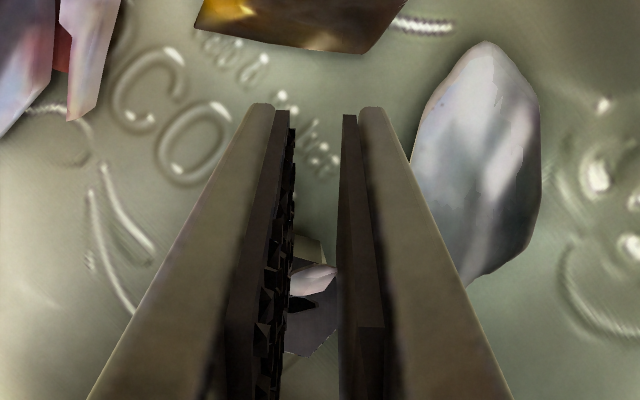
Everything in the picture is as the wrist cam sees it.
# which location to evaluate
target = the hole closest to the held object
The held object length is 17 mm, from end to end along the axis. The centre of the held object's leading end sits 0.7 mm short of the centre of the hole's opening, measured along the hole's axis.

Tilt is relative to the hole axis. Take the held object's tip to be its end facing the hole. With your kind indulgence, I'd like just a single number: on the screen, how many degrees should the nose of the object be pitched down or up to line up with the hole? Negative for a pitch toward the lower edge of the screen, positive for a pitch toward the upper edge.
+9.0°

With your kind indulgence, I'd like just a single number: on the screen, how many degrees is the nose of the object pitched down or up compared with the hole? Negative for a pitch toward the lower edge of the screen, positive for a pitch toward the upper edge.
-9.0°

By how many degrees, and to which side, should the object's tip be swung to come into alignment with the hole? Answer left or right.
5.3 degrees, right

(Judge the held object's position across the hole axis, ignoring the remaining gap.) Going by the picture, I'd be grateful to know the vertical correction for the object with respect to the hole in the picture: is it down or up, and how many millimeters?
Down, 2.3 mm

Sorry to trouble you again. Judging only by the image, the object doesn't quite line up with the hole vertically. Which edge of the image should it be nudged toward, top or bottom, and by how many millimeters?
Bottom, 2.3 mm

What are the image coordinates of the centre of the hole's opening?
(294, 304)

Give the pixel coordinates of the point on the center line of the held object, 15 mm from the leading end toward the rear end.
(315, 271)

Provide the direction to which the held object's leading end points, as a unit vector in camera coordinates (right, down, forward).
[-0.16, 0.34, 0.93]

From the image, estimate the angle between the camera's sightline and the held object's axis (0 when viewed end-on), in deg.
13.2°

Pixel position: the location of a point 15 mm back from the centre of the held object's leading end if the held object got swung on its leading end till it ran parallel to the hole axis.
(306, 287)

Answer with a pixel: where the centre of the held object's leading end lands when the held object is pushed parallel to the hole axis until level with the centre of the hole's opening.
(302, 291)

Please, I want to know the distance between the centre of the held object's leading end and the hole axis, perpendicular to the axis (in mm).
2.6 mm
